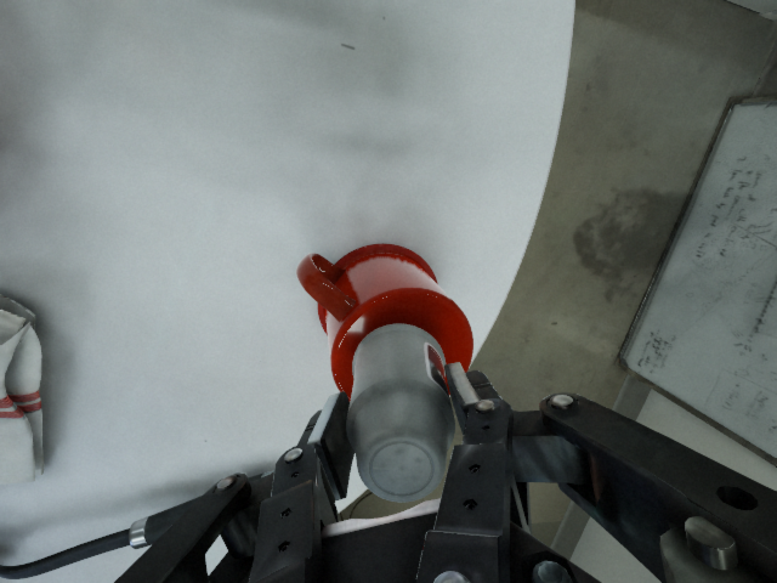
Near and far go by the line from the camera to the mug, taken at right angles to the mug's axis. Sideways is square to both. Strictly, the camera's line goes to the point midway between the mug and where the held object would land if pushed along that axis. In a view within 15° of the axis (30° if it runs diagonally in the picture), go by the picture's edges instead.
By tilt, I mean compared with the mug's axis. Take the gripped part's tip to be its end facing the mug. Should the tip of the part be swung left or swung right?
It should be swung left.
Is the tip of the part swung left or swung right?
It's swung right.
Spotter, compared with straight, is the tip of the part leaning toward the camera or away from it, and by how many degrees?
Away from the camera, 12°
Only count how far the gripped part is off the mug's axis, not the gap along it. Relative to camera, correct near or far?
Far
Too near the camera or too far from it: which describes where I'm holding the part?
Too near the camera.
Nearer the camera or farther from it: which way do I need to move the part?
Farther from it.
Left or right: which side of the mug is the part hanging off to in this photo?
left
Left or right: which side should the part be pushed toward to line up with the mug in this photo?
right
